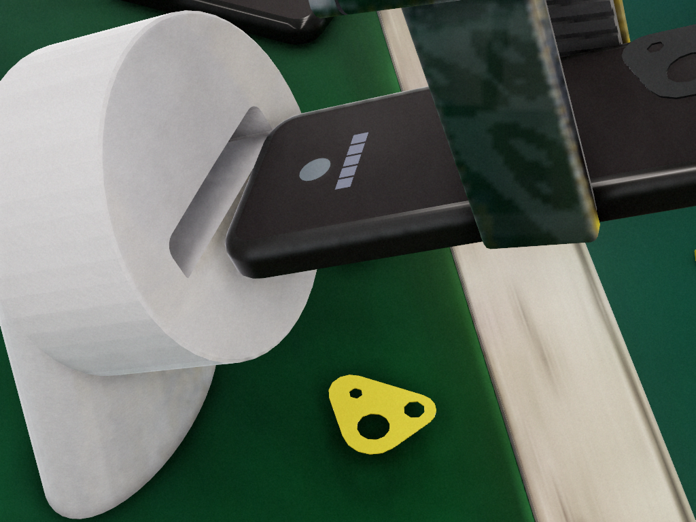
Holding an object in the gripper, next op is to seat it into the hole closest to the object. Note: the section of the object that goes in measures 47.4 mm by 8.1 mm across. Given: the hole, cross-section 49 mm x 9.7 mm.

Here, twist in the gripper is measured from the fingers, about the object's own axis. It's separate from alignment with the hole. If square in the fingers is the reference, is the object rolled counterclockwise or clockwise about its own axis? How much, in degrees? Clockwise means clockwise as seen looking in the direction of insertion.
Counterclockwise, 1°
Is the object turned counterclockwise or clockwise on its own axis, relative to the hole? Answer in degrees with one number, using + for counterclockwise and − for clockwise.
2
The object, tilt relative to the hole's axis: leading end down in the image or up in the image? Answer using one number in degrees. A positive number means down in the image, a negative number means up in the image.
1
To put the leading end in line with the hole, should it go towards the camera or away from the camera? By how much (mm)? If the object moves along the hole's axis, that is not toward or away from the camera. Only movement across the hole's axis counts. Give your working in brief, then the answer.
Leading end at (249, 197), hole at (222, 185)
Gap along the axis ≈ 4.2 mm
Pushed straight in, it lands at (233, 200)
Its miss has a component of 8.8 px away from the camera
Scale that way ≈ 2.79 px/mm
Offset = 8.8 / 2.79 = 3.2 mm
Final answer: Towards, 3.2 mm
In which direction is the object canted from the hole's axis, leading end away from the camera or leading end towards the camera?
Towards
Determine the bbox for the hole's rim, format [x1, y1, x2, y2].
[163, 99, 274, 279]
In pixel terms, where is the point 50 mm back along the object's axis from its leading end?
(461, 156)
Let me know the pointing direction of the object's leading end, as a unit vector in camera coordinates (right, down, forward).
[-0.89, 0.15, 0.43]
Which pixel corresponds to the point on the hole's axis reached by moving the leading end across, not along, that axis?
(237, 182)
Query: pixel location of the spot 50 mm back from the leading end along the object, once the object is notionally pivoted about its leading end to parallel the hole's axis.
(447, 162)
